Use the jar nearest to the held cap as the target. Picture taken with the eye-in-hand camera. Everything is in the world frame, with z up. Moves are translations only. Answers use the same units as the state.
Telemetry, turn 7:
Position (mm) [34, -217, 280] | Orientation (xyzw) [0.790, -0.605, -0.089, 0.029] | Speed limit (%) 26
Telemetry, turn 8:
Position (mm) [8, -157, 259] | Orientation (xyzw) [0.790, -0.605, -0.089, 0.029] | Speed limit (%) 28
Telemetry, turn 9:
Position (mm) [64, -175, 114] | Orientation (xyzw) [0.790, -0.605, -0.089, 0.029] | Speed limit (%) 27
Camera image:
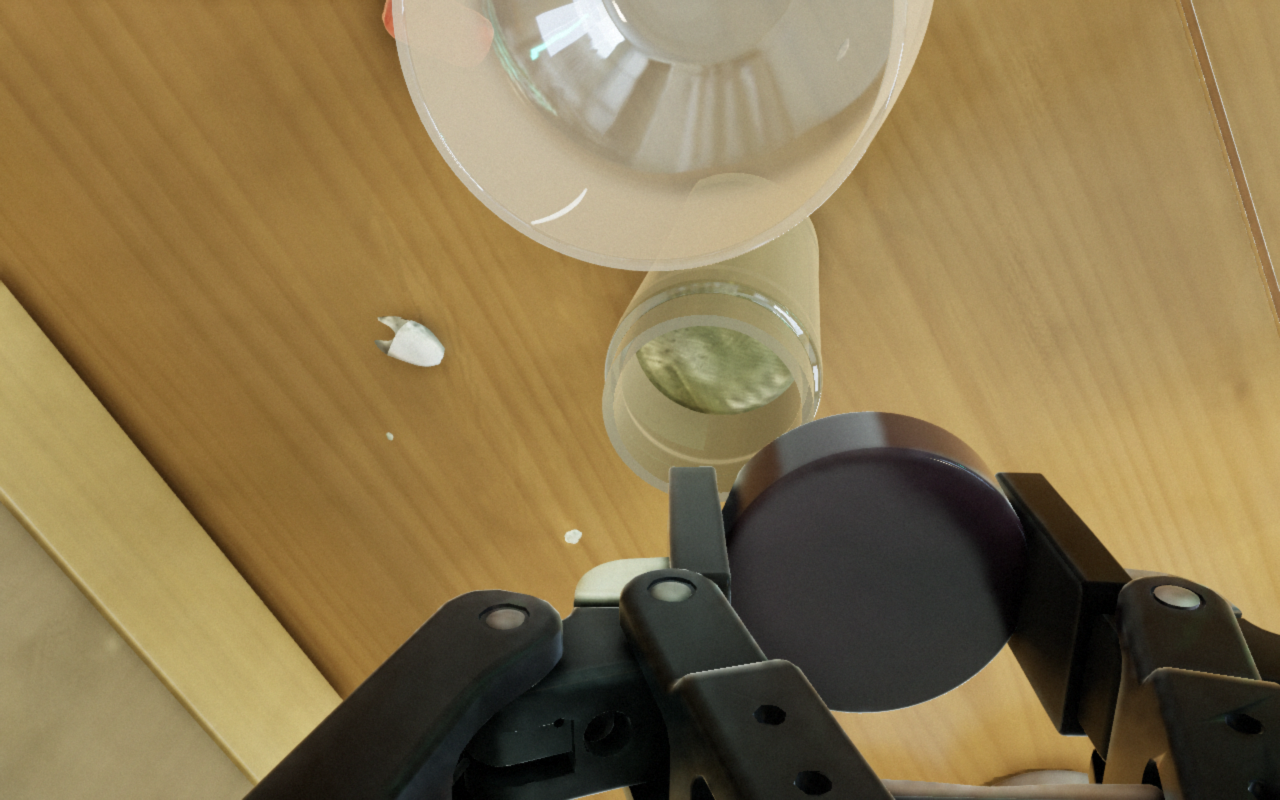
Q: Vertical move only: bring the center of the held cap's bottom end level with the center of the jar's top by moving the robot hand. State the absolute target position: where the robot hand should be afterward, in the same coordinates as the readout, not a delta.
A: [64, -175, 78]

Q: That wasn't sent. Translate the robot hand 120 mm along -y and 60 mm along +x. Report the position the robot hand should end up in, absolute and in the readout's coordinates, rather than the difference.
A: [124, -295, 114]
